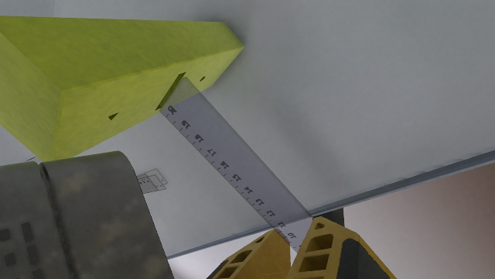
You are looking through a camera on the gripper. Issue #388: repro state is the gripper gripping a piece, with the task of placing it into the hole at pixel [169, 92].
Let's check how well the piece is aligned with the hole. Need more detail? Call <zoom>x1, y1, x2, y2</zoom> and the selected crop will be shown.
<zoom>100, 20, 340, 260</zoom>
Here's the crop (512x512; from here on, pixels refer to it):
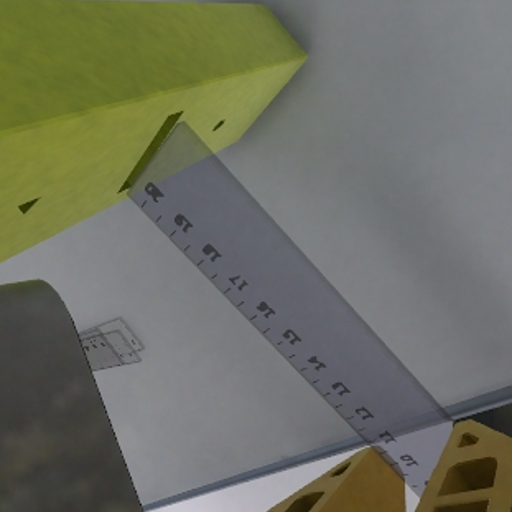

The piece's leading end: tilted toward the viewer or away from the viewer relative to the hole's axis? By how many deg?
toward, 1°

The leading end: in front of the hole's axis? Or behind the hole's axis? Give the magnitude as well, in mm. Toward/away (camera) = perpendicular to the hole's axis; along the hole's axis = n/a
in front, 12.3 mm
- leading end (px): [152, 159]
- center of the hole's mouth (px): [148, 154]
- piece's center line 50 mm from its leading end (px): [294, 311]
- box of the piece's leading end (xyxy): [125, 119, 183, 193]
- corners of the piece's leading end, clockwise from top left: [178, 121], [183, 119], [130, 191], [125, 193]
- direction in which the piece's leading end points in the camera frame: [-0.66, -0.73, -0.17]
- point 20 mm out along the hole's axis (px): [202, 212]
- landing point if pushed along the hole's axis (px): [137, 143]
